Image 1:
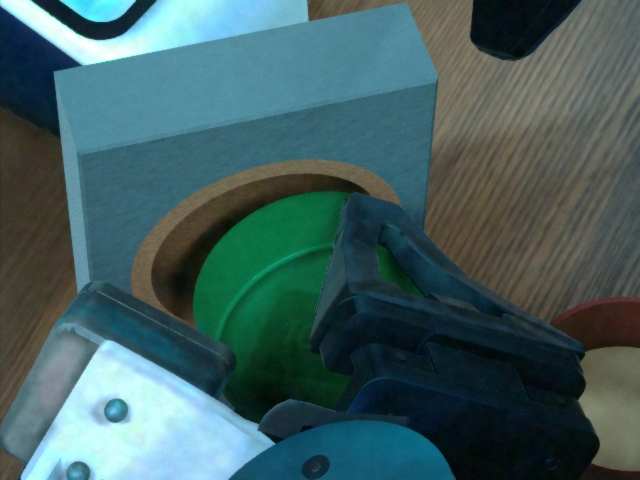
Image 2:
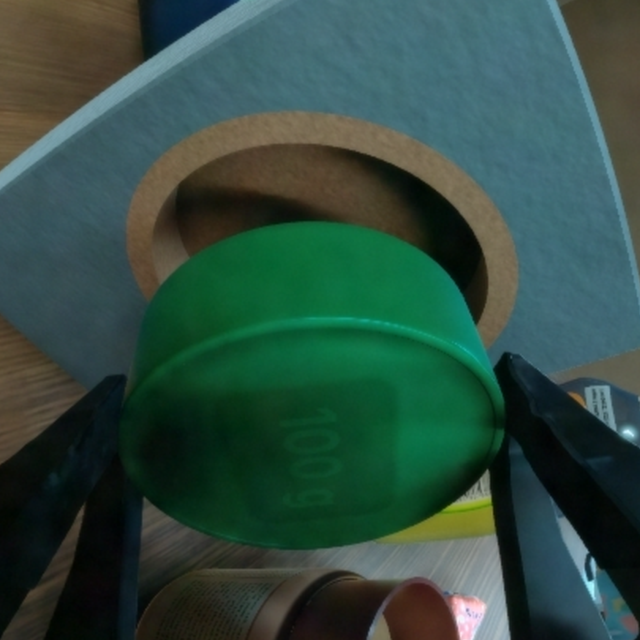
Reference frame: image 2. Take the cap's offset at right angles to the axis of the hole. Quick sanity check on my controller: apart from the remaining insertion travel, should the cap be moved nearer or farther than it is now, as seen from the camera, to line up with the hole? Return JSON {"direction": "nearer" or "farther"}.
{"direction": "nearer"}

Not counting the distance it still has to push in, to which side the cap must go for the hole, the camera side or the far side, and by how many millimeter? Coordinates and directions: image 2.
To the camera side, 9.7 mm.

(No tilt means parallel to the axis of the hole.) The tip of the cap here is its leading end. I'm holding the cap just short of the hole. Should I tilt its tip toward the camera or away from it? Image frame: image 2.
Toward the camera.

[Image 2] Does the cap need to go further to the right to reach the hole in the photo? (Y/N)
N

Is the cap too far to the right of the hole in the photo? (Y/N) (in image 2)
Y

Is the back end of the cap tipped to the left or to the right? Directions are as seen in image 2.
right

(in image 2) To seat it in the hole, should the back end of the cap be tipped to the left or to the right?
left

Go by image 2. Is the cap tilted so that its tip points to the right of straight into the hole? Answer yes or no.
no
